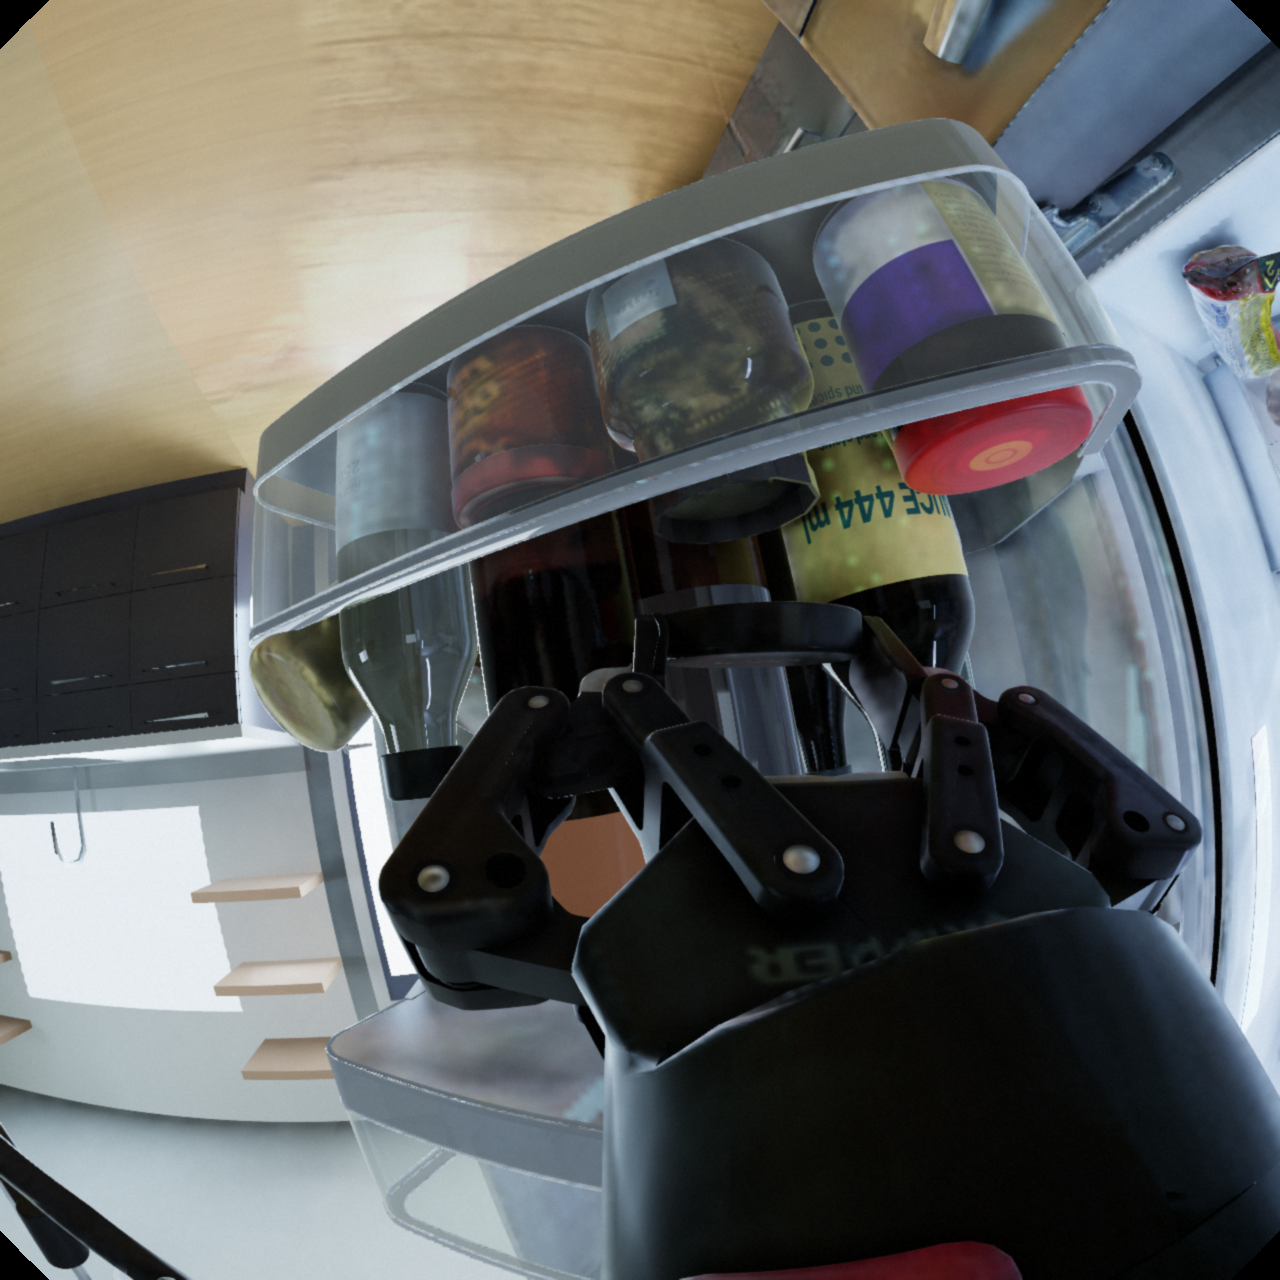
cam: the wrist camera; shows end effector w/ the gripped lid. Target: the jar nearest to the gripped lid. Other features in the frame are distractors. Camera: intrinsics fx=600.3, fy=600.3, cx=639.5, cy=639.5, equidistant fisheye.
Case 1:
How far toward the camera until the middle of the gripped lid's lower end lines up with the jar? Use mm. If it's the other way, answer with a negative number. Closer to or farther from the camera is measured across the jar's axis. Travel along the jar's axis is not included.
-5.4
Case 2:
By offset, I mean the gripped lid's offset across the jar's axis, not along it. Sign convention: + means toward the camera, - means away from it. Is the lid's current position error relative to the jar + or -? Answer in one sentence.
The error is +.
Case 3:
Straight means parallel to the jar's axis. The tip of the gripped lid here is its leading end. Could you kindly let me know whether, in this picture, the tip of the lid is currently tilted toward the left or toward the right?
The tip is tilted toward the right.
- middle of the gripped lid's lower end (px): (758,619)
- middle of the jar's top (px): (736,515)
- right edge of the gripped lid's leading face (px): (860,615)
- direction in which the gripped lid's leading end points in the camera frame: [-0.01, -0.99, 0.11]
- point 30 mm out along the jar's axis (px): (756,610)
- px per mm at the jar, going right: 3.3
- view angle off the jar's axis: 71°
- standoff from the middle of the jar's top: 33.5 mm
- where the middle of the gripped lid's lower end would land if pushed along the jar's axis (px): (735,509)
